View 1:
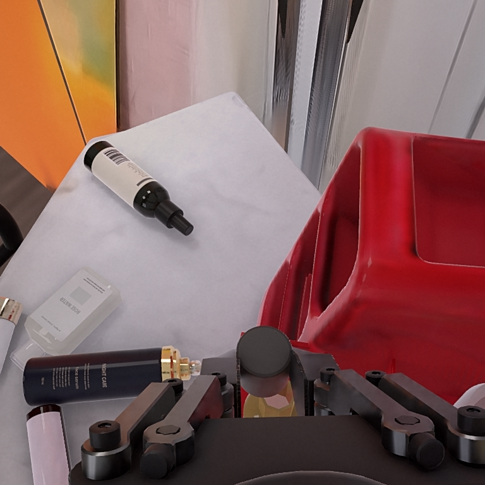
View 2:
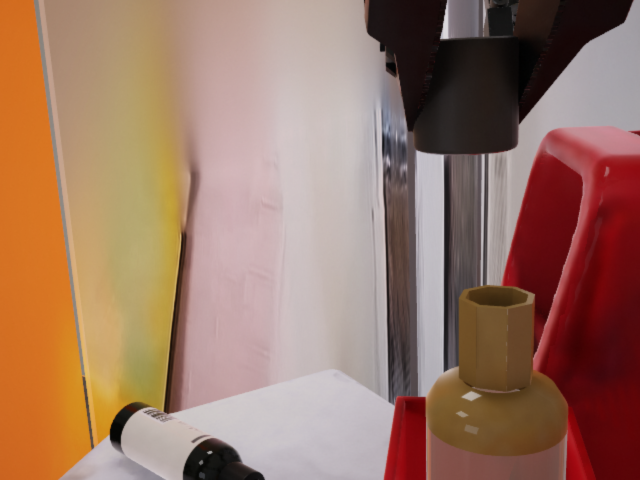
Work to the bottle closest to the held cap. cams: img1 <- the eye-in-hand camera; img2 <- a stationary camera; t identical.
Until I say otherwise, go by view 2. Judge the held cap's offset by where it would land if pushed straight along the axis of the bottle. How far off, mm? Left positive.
7.0 mm
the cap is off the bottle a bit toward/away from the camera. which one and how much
toward, 5.1 mm
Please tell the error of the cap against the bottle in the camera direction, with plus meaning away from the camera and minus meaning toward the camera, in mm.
-5.1 mm
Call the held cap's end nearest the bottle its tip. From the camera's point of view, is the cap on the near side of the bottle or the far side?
The near side.
